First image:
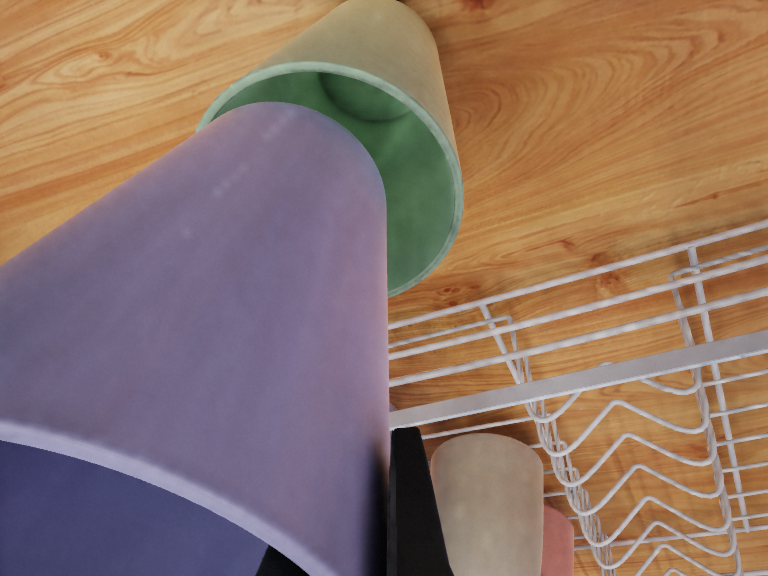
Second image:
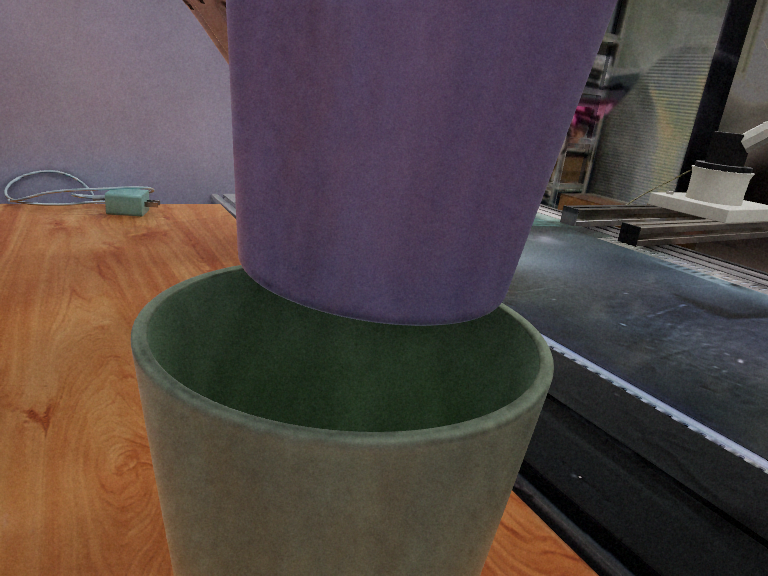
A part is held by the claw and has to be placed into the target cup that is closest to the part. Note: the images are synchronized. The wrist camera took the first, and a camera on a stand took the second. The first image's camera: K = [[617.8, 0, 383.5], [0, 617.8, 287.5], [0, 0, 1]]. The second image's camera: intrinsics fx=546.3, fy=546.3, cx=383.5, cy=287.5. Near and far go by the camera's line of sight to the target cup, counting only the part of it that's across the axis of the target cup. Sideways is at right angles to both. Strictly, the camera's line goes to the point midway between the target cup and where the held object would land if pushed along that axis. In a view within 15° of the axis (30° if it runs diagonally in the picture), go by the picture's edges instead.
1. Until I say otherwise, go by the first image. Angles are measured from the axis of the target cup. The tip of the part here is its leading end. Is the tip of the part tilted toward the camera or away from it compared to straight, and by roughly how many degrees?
Away from the camera, 3°
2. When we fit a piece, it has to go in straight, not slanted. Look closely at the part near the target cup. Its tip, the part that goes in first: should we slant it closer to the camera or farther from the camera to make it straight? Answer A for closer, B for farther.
A
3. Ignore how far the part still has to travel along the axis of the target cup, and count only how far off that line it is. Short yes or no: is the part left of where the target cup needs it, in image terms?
Yes
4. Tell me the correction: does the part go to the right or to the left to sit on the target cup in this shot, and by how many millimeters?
To the right, 11 millimeters
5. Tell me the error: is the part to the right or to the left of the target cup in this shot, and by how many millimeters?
To the left, 11 millimeters
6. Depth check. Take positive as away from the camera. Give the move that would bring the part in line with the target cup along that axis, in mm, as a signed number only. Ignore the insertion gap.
+1
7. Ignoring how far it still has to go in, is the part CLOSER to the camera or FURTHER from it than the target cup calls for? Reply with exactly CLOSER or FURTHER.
CLOSER
